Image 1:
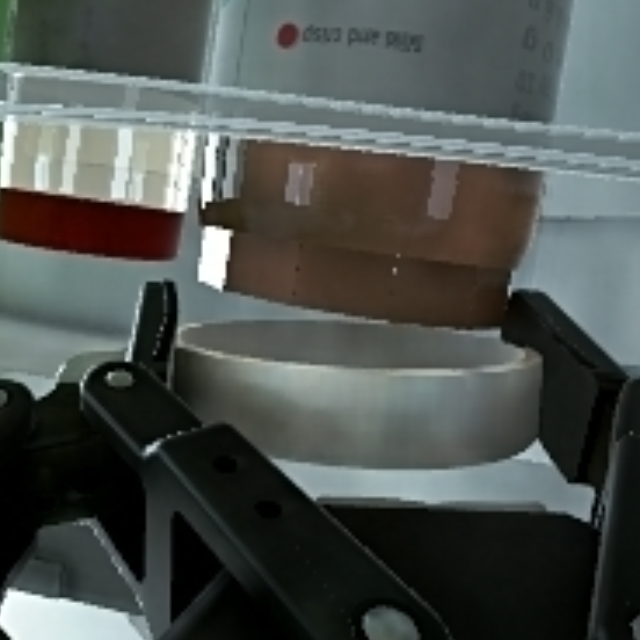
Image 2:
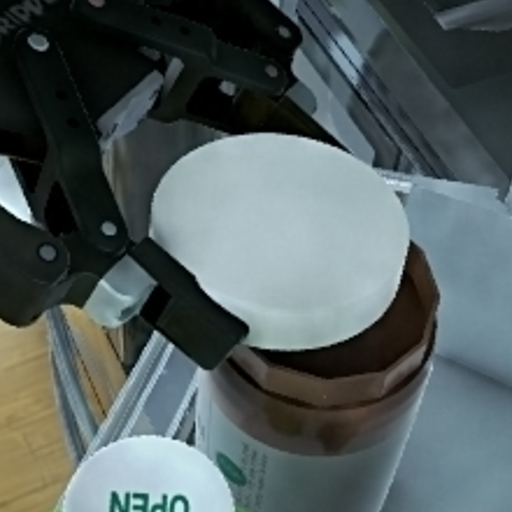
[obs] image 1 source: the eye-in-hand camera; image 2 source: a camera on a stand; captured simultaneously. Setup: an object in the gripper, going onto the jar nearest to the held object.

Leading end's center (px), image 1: (343,339)
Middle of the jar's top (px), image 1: (344,299)
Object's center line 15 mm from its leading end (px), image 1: (340,412)
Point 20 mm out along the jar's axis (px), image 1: (331,385)
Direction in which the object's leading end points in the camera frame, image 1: [0.03, -1.00, -0.02]
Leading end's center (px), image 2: (276,253)
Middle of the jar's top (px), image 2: (328,287)
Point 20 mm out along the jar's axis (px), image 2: (336,244)
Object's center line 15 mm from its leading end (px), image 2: (282,216)
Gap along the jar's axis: 6.7 mm
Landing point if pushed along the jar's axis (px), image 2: (274,267)
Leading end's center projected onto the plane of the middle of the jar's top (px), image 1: (347,307)
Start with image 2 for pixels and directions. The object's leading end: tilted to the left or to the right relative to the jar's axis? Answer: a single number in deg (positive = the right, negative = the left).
-0.8
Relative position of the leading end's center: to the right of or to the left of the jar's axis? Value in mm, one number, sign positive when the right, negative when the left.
-16.8
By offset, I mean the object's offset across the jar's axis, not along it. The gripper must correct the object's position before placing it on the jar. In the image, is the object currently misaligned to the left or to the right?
To the left
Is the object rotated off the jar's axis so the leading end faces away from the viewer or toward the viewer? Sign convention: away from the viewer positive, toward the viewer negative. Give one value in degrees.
-6.5
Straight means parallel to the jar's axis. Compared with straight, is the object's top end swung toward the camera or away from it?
The top end is swung away from the camera.
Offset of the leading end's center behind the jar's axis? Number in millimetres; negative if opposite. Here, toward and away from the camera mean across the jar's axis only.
3.9
